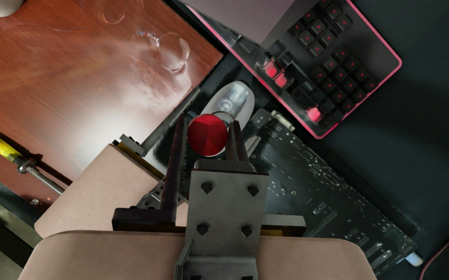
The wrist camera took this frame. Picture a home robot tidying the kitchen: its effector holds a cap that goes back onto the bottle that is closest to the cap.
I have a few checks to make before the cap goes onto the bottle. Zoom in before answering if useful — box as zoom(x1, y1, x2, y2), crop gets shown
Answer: zoom(150, 80, 250, 180)
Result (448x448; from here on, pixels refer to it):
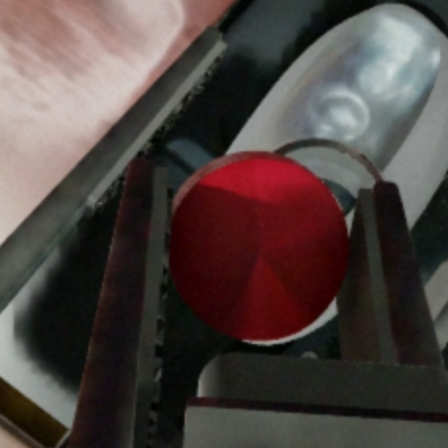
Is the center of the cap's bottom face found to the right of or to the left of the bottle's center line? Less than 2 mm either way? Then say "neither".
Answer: left
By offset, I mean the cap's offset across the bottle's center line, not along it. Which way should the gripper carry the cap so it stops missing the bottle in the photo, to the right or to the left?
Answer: It should carry it to the right.
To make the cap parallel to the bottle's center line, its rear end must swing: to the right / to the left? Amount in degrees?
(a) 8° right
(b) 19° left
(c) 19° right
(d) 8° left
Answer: d
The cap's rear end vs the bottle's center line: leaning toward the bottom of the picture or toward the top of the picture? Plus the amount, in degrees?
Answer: 4° up
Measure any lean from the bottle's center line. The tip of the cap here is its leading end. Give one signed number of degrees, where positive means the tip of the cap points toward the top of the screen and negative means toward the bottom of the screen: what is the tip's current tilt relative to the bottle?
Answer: -4
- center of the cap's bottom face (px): [253, 238]
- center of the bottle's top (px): [312, 230]
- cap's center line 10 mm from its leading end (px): [257, 245]
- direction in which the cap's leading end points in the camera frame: [-0.12, -0.14, 0.98]
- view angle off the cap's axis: 8°
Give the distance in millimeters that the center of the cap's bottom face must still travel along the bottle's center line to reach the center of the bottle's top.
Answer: Unclear from nearly end-on: probably 0 to 17 mm. A look from the side would help.
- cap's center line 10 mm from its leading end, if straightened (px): [248, 249]
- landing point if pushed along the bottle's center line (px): [256, 232]
